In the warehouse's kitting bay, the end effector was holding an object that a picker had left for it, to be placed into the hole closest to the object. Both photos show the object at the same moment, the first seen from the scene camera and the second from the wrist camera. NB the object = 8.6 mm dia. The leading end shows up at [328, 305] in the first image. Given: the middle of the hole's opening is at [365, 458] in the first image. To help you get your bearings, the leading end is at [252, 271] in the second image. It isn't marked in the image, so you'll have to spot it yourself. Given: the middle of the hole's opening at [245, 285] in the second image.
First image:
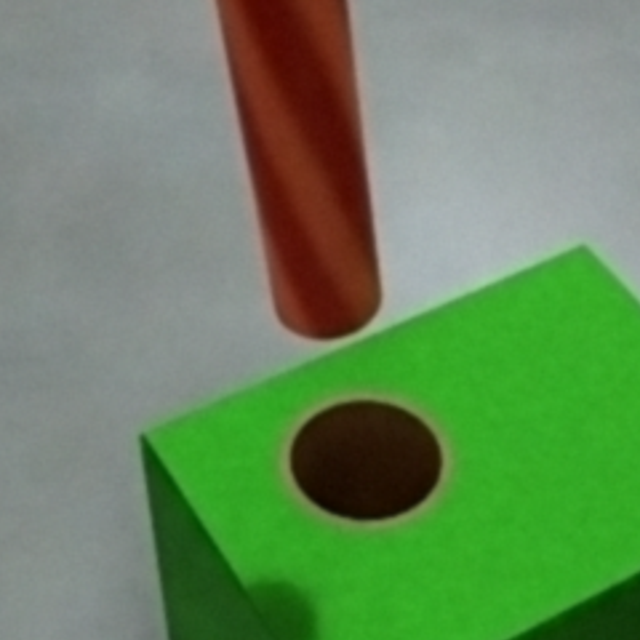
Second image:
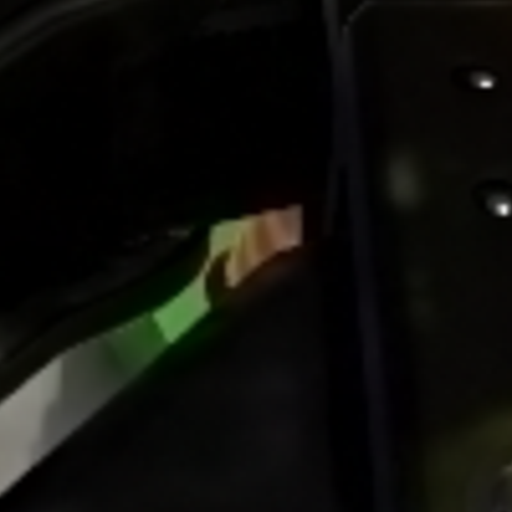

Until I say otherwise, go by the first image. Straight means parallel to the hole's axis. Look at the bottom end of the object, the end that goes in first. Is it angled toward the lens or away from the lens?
toward
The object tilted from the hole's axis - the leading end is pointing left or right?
Right
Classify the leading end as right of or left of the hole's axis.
Left
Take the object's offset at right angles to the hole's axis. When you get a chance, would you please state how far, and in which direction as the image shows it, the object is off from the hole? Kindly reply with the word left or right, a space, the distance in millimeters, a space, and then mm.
left 3.5 mm
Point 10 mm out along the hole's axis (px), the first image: [369, 386]
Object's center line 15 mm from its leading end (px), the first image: [305, 151]
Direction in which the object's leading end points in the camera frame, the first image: [0.10, 0.64, 0.76]
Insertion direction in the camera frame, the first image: [-0.02, 0.59, 0.80]
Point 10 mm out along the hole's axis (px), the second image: [258, 277]
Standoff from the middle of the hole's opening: 20.8 mm
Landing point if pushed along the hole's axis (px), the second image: [224, 289]
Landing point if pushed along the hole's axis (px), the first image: [327, 466]
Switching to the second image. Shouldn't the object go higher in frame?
Yes
